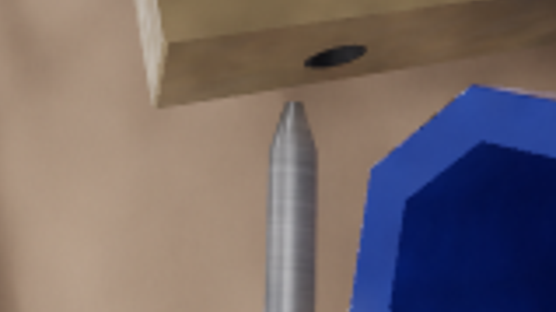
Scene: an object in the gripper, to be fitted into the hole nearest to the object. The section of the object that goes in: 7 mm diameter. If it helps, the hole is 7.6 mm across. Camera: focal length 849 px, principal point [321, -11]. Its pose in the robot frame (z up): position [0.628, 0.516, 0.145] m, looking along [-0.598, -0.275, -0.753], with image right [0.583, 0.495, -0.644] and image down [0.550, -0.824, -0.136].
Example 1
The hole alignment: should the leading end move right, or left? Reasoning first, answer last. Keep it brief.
Leading end at [293, 103], hole at [335, 57]
Gap along the axis ≈ 3.1 mm
Pushed straight in, it lands at [289, 82]
Its miss has a component of 50.9 px left
Scale that way ≈ 7.01 px/mm
Offset = 50.9 / 7.01 = 7.3 mm
=> Right

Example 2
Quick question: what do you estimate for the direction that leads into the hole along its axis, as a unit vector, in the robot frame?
[-0.84, 0.54, 0.00]

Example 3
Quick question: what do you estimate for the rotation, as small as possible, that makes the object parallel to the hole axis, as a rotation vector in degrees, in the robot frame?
[4, 6, 12]

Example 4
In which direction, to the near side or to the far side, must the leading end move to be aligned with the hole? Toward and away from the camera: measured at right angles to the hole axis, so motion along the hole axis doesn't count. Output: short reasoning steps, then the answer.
Leading end at [293, 103], hole at [335, 57]
Gap along the axis ≈ 3.1 mm
Pushed straight in, it lands at [289, 82]
Its miss has a component of 14.0 px to the far side
Scale that way ≈ 1.93 px/mm
Offset = 14.0 / 1.93 = 7.3 mm
=> Near side

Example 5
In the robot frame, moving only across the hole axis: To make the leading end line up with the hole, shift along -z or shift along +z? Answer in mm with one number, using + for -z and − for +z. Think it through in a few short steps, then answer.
Move right ≈ 7.3 mm, along [0.42, 0.66, -0.62]
Move to the far side ≈ -7.3 mm, along [-0.33, -0.52, -0.78]
z: 7.3 × -0.62 + -7.3 × -0.78 = 1.2 mm
=> -1.2

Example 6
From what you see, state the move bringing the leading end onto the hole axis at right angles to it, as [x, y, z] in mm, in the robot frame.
[5.5, 8.6, 1.2]

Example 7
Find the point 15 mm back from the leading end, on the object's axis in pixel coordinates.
[291, 209]

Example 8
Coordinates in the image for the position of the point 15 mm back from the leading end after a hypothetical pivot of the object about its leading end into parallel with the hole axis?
[317, 206]

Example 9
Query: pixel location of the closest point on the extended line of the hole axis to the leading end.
[340, 78]
